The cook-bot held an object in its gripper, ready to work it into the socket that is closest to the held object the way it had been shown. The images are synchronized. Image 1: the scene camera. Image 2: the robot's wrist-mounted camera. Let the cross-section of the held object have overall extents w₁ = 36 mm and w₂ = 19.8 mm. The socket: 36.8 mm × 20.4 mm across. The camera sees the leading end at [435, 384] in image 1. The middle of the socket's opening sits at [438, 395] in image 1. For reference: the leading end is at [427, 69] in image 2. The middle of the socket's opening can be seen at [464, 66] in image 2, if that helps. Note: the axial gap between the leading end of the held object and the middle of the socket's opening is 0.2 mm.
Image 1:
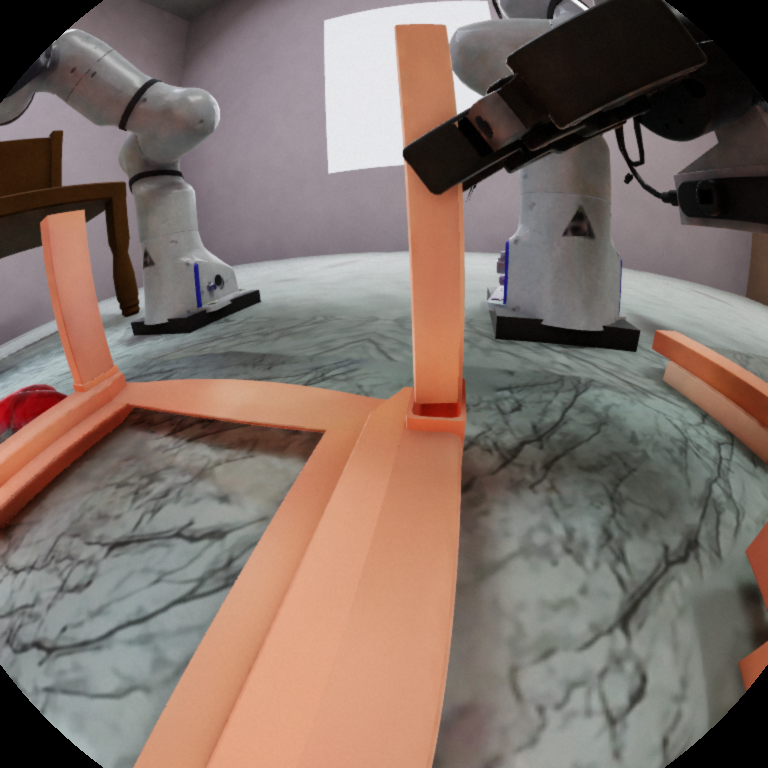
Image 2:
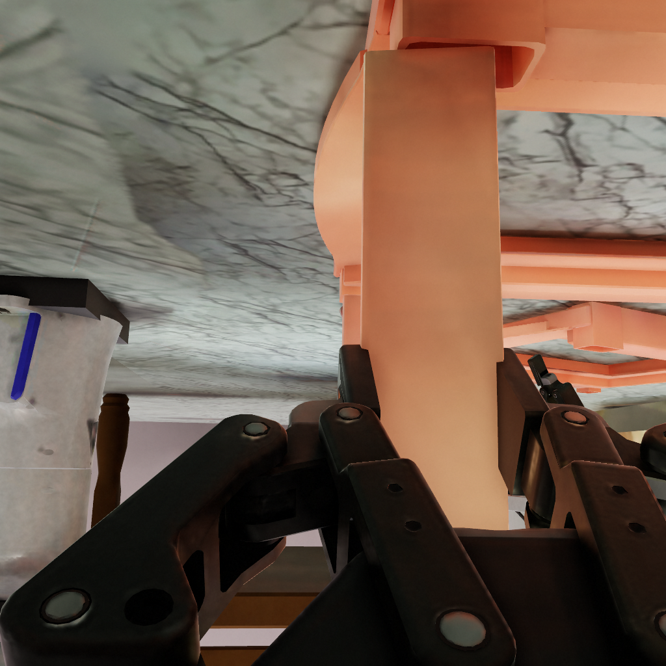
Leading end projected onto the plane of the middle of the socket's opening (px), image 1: [435, 384]
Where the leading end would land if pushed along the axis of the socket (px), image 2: [427, 68]
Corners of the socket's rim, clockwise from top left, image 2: [405, 40], [540, 46], [515, 89], [395, 84]

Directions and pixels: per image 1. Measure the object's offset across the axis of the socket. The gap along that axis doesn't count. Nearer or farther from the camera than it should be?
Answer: farther

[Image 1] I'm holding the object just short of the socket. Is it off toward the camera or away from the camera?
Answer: It's off away from the camera.
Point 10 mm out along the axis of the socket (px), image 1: [439, 374]
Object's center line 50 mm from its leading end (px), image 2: [428, 234]
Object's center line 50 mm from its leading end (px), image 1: [434, 275]

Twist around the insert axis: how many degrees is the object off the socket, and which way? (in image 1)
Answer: 8°, counterclockwise

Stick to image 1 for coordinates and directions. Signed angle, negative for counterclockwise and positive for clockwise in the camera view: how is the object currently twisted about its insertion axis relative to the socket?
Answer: -8°

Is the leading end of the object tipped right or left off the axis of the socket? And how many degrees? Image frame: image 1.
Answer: Right, 1 degree
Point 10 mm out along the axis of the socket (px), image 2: [464, 97]

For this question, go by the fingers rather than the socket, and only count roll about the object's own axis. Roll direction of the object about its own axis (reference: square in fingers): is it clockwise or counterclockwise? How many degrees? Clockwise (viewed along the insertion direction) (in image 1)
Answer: Counterclockwise, 8 degrees
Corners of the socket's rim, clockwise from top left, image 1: [419, 376], [461, 378], [461, 418], [410, 415]
